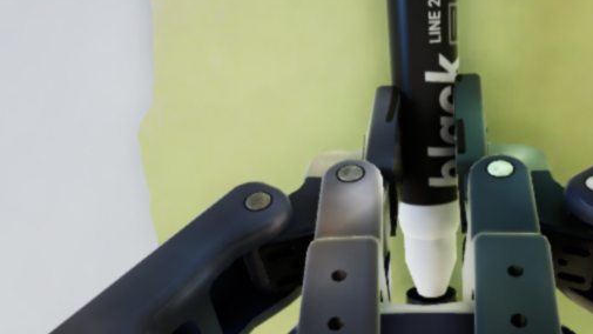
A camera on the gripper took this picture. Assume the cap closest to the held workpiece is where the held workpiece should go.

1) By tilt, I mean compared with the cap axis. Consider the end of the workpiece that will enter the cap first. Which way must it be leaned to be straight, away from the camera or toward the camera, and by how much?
Toward the camera, 5°

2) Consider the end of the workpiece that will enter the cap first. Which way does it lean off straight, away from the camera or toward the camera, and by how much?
Away from the camera, 5°

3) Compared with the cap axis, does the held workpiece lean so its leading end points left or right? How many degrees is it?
Left, 1°

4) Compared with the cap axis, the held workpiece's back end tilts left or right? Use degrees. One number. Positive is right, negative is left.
1
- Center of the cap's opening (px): [431, 293]
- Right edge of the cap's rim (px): [456, 292]
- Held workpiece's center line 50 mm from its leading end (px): [425, 118]
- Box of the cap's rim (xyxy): [406, 284, 456, 302]
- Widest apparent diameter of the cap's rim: 50 px
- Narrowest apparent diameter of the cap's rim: 18 px
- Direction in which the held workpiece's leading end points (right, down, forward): [0.06, 0.95, 0.30]
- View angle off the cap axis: 69°
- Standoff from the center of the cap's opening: 1.3 mm
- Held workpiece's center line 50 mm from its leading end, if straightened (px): [423, 117]
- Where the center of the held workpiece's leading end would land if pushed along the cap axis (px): [432, 295]
